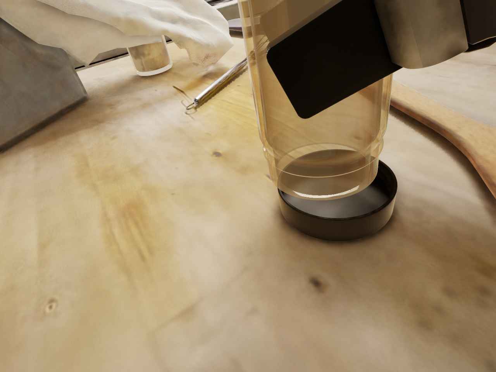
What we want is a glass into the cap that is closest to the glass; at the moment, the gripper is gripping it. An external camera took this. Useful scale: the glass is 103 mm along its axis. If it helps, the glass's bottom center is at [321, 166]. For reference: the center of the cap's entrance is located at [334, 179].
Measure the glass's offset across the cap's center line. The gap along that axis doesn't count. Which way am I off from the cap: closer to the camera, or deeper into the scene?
Deeper into the scene.
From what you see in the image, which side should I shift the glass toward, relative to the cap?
The right
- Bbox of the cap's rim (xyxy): [279, 150, 393, 218]
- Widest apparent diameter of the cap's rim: 114 px
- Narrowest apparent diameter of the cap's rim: 67 px
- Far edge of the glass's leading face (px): [321, 141]
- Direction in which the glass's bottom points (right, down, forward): [0.17, 0.79, 0.59]
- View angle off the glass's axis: 56°
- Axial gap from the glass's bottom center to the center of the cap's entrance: 0.0059 m
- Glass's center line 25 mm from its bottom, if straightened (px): [319, 112]
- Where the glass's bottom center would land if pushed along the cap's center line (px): [321, 177]
